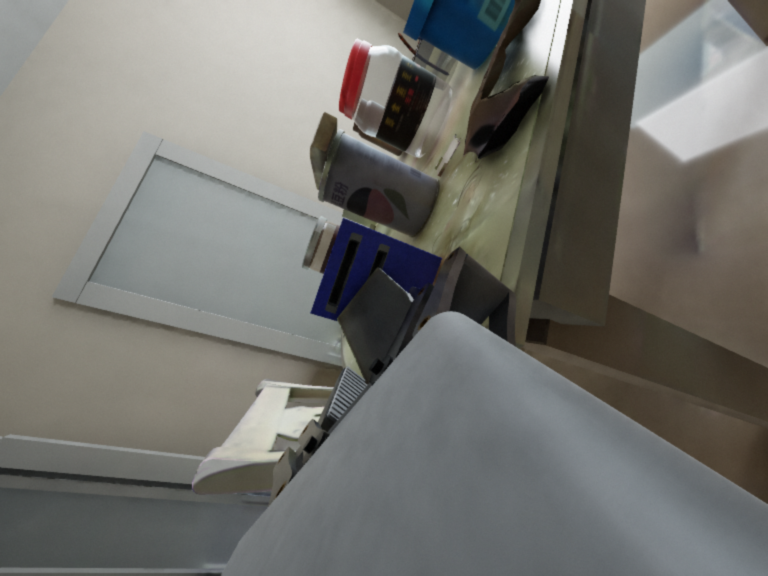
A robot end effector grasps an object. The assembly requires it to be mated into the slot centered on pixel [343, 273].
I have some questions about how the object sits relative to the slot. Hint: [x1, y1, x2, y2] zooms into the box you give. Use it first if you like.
[280, 190, 450, 360]
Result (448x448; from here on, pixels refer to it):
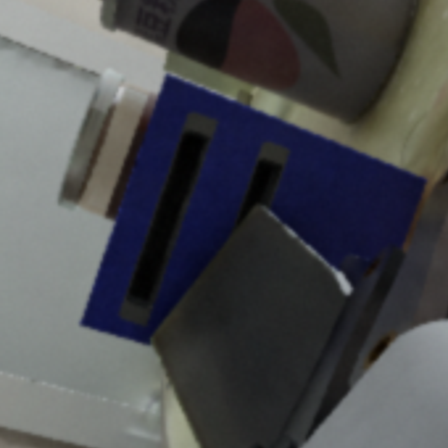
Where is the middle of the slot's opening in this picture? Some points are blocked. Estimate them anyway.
(167, 219)
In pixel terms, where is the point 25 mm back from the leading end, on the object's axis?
(228, 304)
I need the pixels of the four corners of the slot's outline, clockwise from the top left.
(185, 127), (209, 137), (149, 309), (125, 301)
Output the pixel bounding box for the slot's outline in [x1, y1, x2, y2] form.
[125, 127, 209, 309]
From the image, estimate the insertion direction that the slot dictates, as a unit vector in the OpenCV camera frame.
[-0.22, -0.13, 0.97]
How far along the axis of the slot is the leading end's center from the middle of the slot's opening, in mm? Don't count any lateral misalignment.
Can't tell exactly when looking along the axis: roughly 0 to 23 mm. A side view would settle it.
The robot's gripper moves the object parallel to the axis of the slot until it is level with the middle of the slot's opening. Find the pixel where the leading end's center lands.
(205, 271)
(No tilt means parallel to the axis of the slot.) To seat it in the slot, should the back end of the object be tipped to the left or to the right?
left
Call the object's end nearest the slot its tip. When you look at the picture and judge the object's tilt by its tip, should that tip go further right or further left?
The tip should go further right.
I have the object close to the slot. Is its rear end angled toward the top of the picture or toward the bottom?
Bottom
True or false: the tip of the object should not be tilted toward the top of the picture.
True
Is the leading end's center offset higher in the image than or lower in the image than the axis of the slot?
lower
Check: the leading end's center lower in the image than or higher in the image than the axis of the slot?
lower
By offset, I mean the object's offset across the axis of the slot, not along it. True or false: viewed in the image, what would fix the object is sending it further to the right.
False
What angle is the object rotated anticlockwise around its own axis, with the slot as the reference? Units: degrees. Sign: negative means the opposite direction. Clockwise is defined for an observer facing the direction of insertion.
-16.4
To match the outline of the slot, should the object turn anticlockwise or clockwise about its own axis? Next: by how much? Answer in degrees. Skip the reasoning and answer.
16.4° anticlockwise
